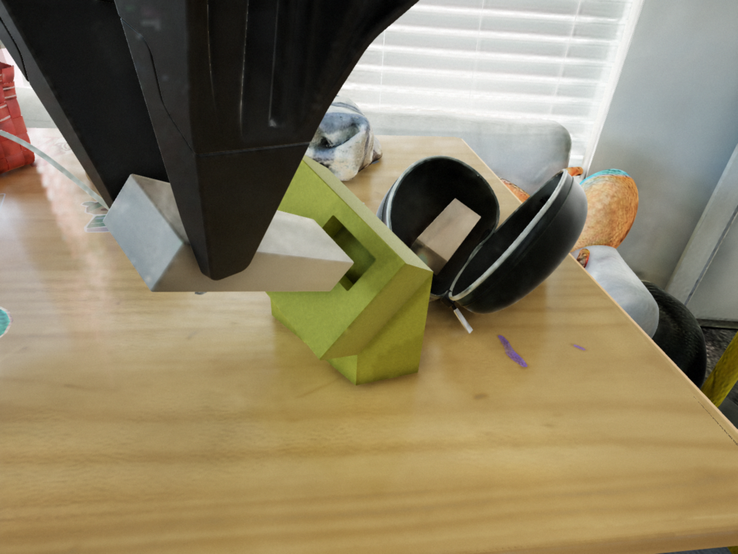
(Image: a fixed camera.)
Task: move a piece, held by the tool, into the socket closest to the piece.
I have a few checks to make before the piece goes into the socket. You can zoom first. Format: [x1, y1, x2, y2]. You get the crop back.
[20, 40, 430, 450]
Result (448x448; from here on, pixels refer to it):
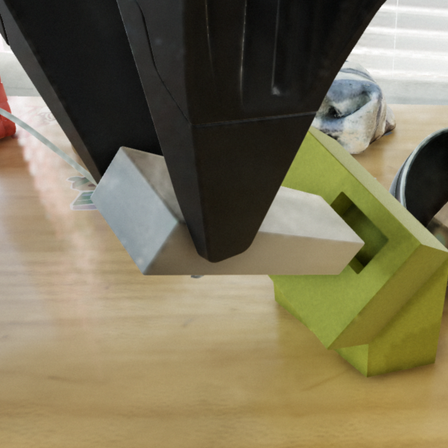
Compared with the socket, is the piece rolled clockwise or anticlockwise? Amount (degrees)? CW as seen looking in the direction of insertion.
0°
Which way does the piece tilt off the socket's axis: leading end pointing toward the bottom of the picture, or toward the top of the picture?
Up
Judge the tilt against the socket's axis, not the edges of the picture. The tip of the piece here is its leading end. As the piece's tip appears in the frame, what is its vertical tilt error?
Tip tilted up
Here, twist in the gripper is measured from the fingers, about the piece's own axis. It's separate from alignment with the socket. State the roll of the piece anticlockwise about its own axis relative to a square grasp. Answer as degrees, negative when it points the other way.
-20
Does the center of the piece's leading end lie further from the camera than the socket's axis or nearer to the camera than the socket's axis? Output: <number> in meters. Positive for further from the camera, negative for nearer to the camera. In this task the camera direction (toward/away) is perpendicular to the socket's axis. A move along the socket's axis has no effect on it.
+0.0002
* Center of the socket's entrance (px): (349, 232)
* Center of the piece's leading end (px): (329, 234)
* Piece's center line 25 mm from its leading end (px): (283, 229)
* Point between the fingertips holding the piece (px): (169, 227)
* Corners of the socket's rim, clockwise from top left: (341, 190), (389, 239), (358, 275), (313, 225)
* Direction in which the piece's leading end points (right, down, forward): [0.45, 0.02, 0.89]
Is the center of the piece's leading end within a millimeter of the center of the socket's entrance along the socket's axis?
No
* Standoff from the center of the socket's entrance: 0.0122 m
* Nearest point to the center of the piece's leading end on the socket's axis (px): (332, 227)
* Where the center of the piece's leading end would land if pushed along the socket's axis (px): (347, 239)
